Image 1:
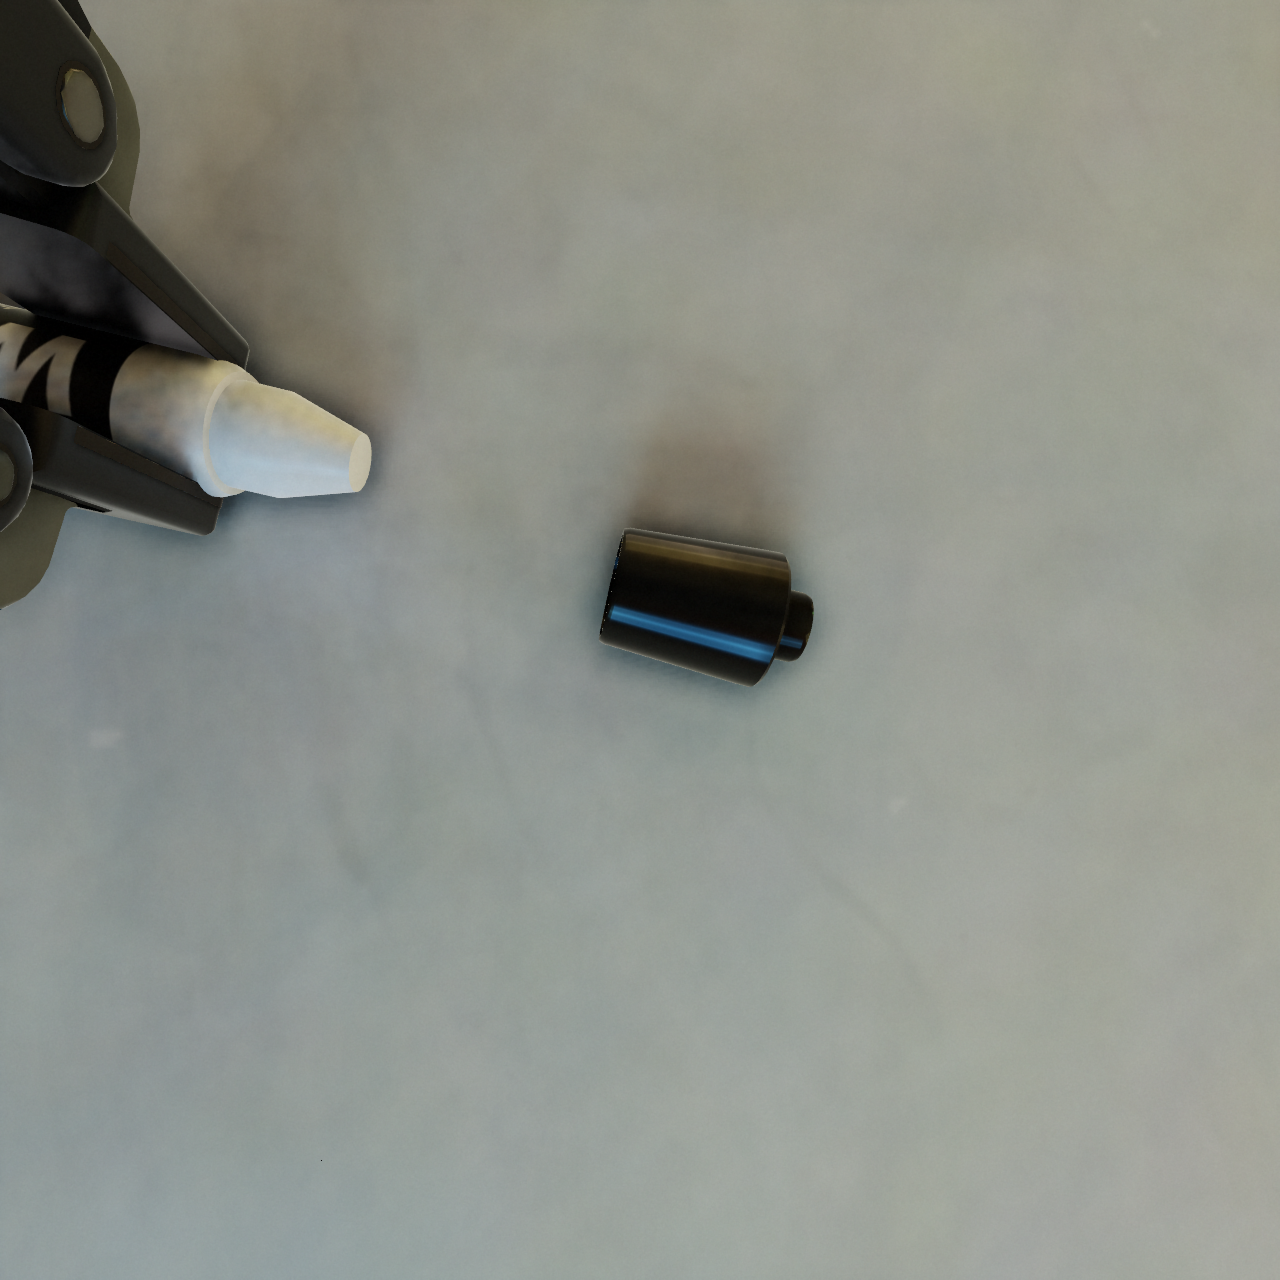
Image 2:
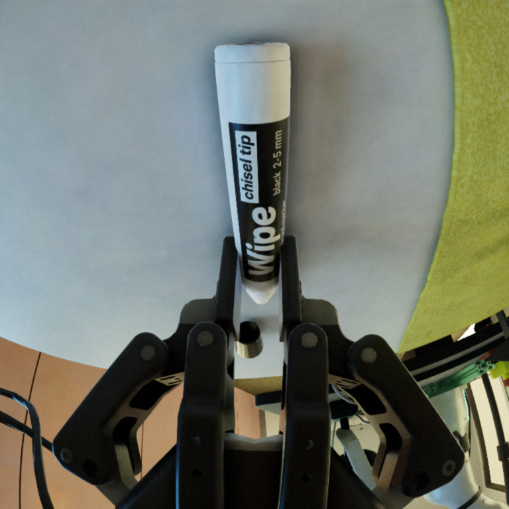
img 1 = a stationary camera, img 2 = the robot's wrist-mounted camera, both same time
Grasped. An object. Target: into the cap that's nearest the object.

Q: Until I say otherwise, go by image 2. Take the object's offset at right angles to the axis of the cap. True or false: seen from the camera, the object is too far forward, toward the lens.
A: False
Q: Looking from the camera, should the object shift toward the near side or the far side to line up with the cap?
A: Near side
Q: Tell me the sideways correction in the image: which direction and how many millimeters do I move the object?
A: Left, 9 mm
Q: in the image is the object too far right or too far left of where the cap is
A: too far right
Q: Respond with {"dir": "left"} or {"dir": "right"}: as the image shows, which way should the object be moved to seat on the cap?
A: {"dir": "left"}
